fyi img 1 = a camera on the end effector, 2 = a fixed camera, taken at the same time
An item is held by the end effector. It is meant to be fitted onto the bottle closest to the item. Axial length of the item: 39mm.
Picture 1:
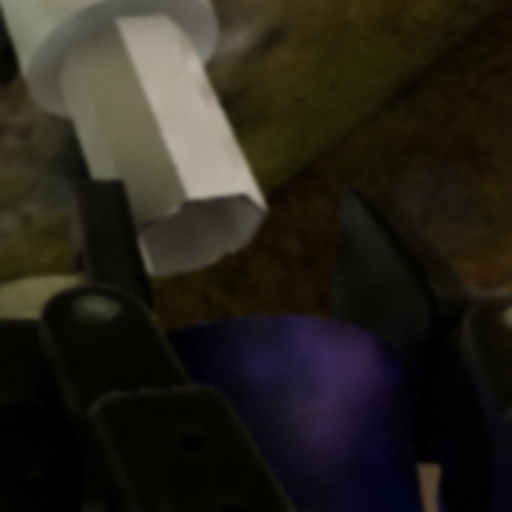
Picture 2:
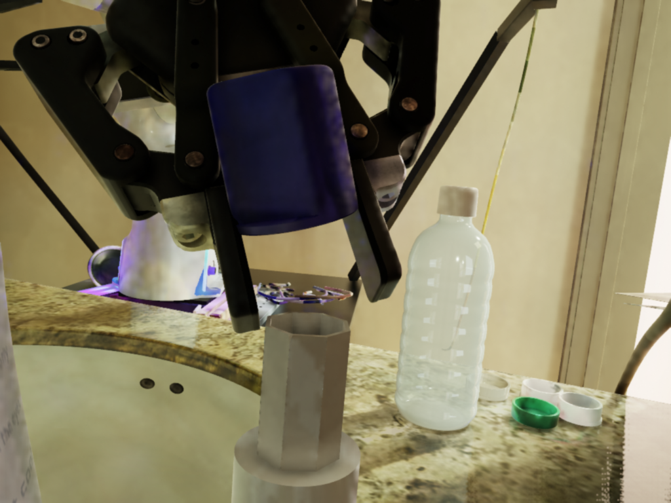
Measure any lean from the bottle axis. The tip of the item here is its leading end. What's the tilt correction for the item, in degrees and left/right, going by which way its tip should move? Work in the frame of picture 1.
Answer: 15.7° left
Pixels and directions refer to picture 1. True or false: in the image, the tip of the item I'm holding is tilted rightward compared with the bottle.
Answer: True
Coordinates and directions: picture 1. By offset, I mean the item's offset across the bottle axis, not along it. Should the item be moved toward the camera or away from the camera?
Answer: away from the camera
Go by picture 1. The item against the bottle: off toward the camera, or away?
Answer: toward the camera
